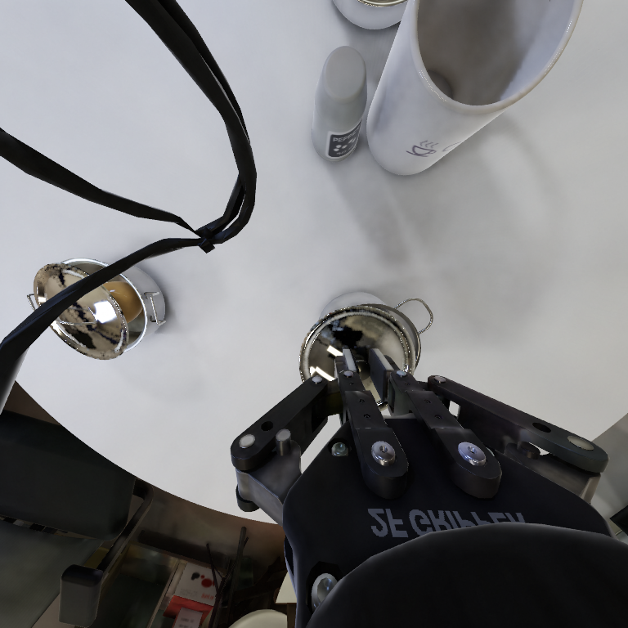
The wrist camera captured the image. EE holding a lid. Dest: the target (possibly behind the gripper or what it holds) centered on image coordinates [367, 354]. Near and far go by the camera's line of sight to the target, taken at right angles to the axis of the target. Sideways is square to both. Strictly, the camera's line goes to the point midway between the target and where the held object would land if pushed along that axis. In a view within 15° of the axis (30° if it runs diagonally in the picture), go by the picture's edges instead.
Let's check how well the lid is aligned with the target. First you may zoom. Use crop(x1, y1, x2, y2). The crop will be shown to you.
crop(220, 220, 490, 490)
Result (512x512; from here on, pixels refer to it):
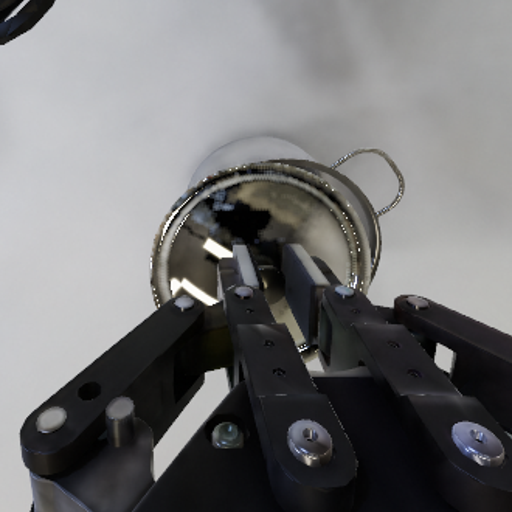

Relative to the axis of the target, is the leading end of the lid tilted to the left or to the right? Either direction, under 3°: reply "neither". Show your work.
Leading end at [258, 270]
10 mm back along its center line: [262, 279]
If it were straight, that would be at [262, 282]
The difference has a component of 1.6 px to the right
At about 2.36 px/mm, that's 1.6 / 2.36 = 0.7 mm
Its tail end leans asin(0.7 / 10) = 4° that way, so its leading end points to the left
So: left

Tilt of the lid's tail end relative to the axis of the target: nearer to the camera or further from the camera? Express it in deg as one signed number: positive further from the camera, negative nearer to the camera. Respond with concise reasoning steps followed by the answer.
Leading end at [258, 270]
10 mm back along its center line: [262, 279]
If it were straight, that would be at [262, 282]
The difference has a component of 2.8 px nearer to the camera
At about 2.07 px/mm, that's 2.8 / 2.07 = 1.4 mm
Its tail end leans asin(1.4 / 10) = 8° that way, so its leading end points further from the camera
So: -8

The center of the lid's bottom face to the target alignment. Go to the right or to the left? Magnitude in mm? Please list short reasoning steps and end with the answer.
Leading end at [258, 270], target at [279, 255]
Gap along the axis ≈ 9.7 mm
Pushed straight on, it lands at [254, 259]
Its miss has a component of 25.0 px to the left
Scale that way ≈ 2.13 px/mm
Offset = 25.0 / 2.13 = 11.7 mm
So: 11.7 mm right

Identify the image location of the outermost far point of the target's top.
[311, 333]

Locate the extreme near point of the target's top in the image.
[243, 166]

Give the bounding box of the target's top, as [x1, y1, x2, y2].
[180, 159, 381, 339]

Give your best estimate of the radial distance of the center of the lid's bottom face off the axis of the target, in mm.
12.0
